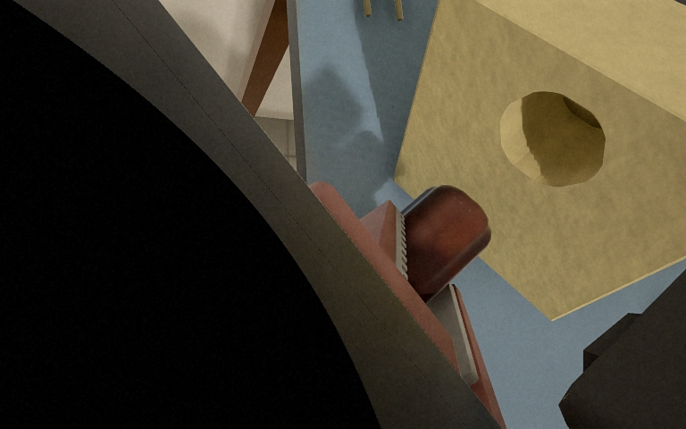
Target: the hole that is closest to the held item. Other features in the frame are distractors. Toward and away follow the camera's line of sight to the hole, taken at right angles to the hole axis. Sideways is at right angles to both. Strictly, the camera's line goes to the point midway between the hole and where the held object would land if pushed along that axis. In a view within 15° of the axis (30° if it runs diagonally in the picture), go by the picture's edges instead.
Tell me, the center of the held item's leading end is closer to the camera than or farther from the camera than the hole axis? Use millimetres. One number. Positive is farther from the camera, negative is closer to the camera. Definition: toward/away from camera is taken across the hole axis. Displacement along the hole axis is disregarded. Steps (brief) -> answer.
Leading end at (466, 208), hole at (546, 142)
Gap along the axis ≈ 22.6 mm
Pushed straight in, it lands at (507, 172)
Its miss has a component of 48.5 px farther from the camera
Scale that way ≈ 2.44 px/mm
Offset = 48.5 / 2.44 = 19.9 mm
=> 19.9

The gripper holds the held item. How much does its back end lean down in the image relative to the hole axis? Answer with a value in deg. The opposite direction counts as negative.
0

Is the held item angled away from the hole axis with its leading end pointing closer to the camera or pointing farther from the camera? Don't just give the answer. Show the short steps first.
If it were straight, the held item would be seen about 55° from end-on
It's seen about 66° from end-on
Its back end leans 66 - 55 = 11° farther from the camera, so its leading end points closer to the camera
=> Closer

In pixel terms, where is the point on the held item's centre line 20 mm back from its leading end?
(422, 247)

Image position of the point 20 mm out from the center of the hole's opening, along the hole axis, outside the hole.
(507, 177)

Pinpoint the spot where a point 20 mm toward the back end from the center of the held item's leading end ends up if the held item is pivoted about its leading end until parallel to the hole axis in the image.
(425, 244)
